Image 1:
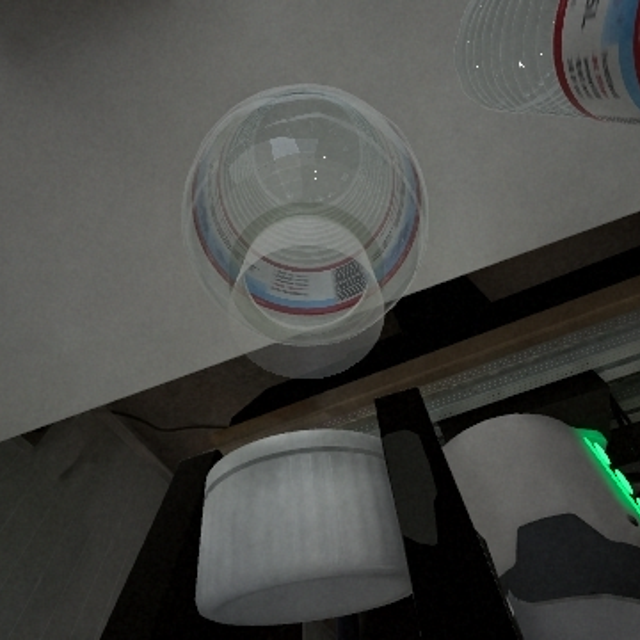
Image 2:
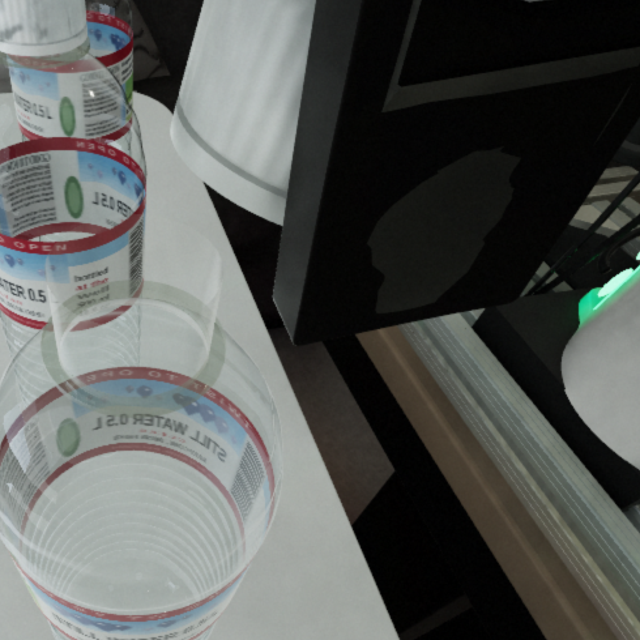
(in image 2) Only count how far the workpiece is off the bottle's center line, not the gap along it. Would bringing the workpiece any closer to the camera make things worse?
Yes
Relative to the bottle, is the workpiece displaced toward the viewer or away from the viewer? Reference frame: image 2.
Toward the viewer
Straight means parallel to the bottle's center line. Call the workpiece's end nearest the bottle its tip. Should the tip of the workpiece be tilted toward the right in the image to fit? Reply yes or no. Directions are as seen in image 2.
yes
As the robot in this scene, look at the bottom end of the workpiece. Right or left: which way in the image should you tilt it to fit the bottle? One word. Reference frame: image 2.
right
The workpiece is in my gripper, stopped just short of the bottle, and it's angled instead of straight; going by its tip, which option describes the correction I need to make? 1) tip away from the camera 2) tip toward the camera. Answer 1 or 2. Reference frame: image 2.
1
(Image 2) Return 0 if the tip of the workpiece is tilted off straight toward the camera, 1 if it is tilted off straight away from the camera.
0
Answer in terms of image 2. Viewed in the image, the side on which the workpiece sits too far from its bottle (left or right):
Right
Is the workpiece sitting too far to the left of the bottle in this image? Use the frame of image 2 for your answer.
No
